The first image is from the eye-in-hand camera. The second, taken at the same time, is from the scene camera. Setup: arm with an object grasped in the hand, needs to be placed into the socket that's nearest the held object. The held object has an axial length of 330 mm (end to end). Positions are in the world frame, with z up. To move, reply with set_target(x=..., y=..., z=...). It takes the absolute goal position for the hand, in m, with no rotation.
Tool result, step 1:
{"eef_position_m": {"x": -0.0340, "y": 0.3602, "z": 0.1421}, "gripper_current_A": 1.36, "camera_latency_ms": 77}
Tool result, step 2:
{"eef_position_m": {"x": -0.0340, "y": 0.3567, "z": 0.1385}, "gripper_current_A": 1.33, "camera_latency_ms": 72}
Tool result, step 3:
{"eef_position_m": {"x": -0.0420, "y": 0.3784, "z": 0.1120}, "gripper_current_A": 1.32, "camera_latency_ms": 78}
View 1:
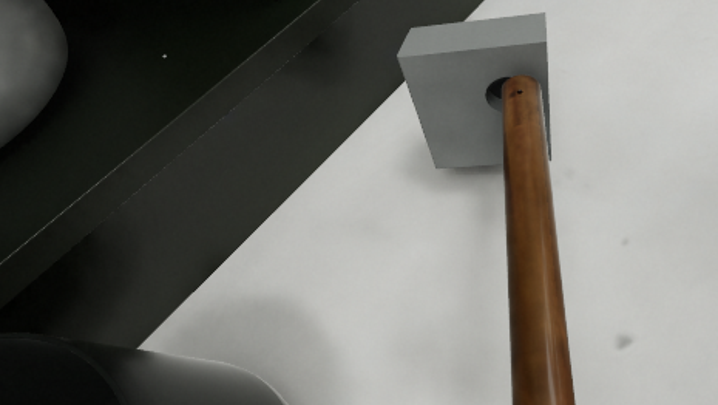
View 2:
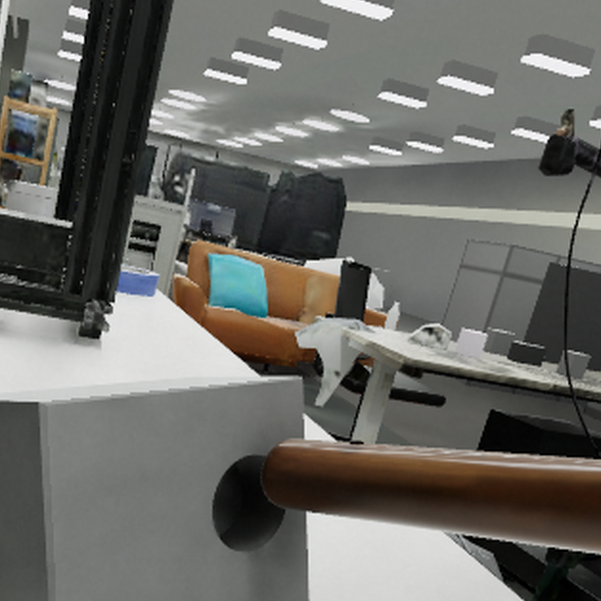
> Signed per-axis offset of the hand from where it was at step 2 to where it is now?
{"x": -0.0080, "y": 0.0217, "z": -0.0265}
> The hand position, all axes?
{"x": -0.0420, "y": 0.3784, "z": 0.1120}
